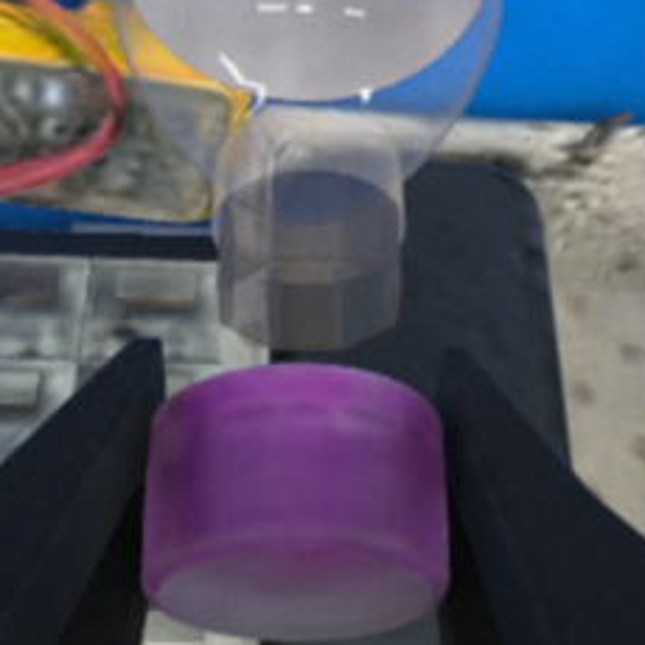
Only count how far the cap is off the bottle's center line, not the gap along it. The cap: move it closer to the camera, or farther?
Farther
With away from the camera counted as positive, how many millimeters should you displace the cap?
14.4 mm
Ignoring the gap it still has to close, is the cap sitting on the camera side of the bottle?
Yes
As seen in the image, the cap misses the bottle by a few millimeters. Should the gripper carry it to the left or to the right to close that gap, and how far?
To the right, 1.5 mm
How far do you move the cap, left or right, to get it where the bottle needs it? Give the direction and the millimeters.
1.5 mm right
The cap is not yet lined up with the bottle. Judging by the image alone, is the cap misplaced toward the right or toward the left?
Toward the left
